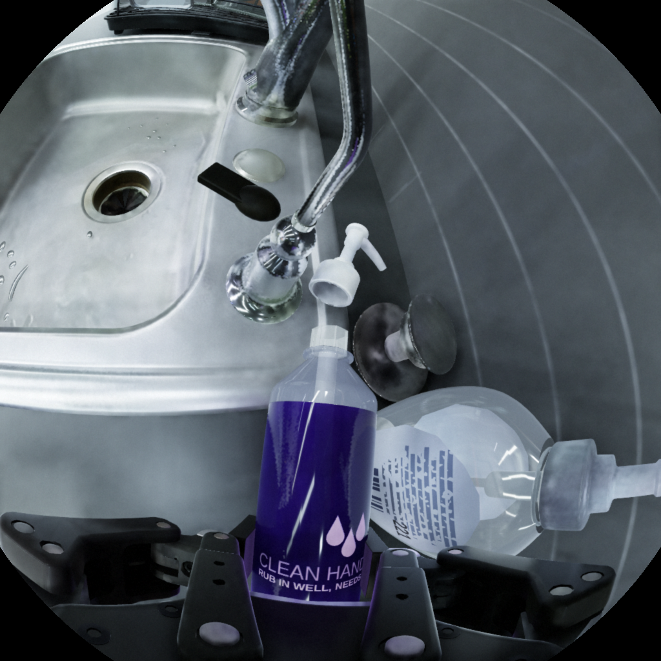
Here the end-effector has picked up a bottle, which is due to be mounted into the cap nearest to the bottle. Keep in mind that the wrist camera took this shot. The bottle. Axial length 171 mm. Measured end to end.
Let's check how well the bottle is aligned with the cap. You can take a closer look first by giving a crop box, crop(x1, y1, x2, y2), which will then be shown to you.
crop(220, 270, 440, 490)
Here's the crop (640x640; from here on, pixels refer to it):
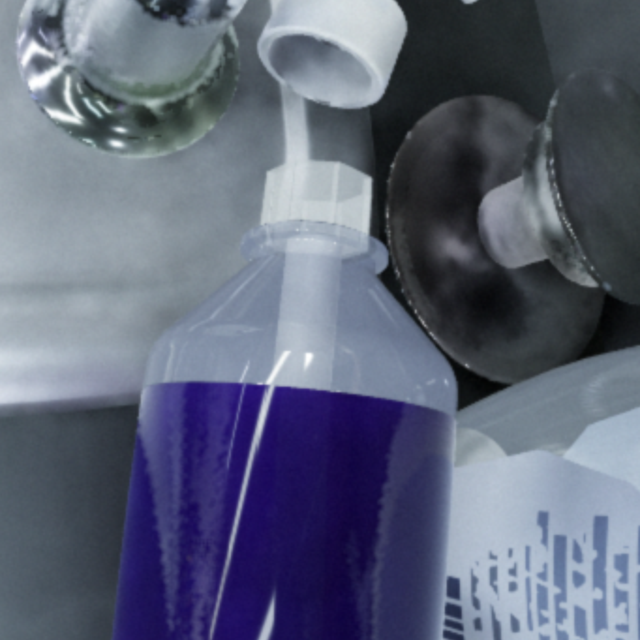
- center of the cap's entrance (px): (319, 70)
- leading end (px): (320, 183)
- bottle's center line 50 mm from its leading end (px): (290, 488)
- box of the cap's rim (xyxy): [267, 34, 372, 104]
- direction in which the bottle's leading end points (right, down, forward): [0.09, -0.90, 0.43]
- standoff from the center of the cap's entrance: 19.9 mm
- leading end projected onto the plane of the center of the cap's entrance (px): (359, 89)
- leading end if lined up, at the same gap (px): (277, 164)
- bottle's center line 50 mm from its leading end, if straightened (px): (203, 466)

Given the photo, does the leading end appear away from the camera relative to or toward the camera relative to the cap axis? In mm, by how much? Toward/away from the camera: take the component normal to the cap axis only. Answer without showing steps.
away, 0.5 mm
